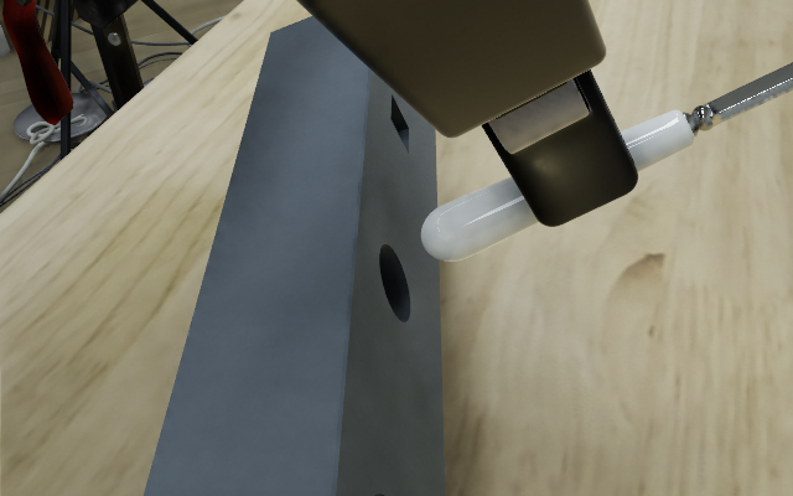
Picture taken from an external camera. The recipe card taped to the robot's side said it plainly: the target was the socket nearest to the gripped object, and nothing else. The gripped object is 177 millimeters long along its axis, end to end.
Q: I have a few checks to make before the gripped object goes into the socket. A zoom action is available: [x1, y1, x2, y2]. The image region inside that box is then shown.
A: [310, 110, 540, 340]
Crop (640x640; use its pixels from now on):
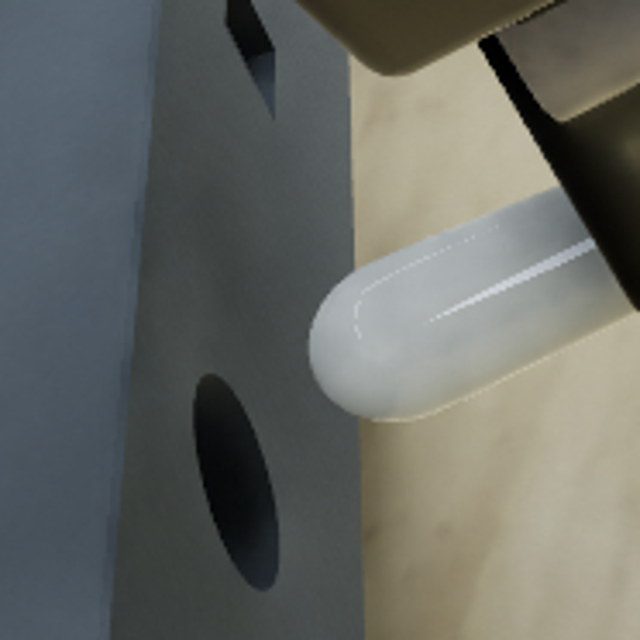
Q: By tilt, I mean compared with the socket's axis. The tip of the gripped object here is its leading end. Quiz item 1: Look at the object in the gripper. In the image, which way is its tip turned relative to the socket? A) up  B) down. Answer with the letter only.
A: B
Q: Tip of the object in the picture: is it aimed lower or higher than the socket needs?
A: lower
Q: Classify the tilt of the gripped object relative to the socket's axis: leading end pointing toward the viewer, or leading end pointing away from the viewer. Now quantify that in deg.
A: 0 degrees
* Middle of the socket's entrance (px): [238, 481]
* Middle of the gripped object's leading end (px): [316, 375]
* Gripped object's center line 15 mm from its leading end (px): [483, 299]
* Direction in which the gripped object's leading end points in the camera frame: [-0.87, 0.40, 0.28]
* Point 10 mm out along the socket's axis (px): [351, 449]
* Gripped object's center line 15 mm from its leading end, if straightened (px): [492, 323]
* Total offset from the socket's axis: 6 mm
